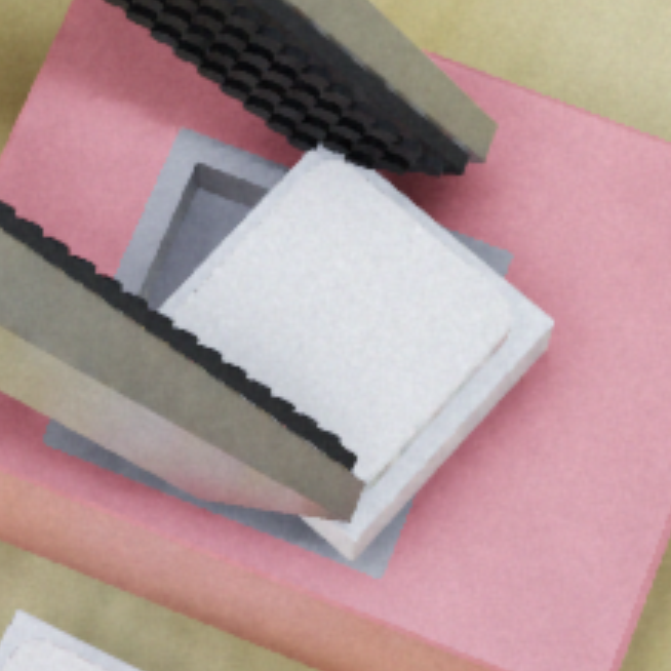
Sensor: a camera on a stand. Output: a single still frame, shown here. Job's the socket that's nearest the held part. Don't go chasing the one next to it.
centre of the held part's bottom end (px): (338, 357)
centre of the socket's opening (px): (278, 347)
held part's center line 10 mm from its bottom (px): (340, 330)
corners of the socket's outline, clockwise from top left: (196, 161), (476, 268), (364, 541), (79, 427)
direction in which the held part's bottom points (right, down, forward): [0.04, 0.34, 0.94]
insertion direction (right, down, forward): [0.04, 0.36, 0.93]
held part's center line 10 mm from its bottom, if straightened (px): (340, 329)
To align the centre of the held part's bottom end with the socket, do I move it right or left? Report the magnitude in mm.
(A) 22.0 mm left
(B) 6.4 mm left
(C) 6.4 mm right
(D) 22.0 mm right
B
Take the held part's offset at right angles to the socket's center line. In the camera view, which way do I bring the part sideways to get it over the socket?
To the left
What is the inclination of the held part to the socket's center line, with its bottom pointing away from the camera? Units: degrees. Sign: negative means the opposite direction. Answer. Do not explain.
1
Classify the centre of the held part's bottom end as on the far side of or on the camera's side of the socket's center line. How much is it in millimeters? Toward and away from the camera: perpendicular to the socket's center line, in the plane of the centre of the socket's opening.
camera's side, 1.3 mm
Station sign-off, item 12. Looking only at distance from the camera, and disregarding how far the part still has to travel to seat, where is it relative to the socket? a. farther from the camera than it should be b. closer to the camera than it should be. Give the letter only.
b
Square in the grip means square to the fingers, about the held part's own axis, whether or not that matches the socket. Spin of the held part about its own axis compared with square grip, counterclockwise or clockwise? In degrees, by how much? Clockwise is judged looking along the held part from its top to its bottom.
clockwise, 22°
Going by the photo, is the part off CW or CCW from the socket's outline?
It's off 20° CW.
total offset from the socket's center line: 6.5 mm
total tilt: 1°
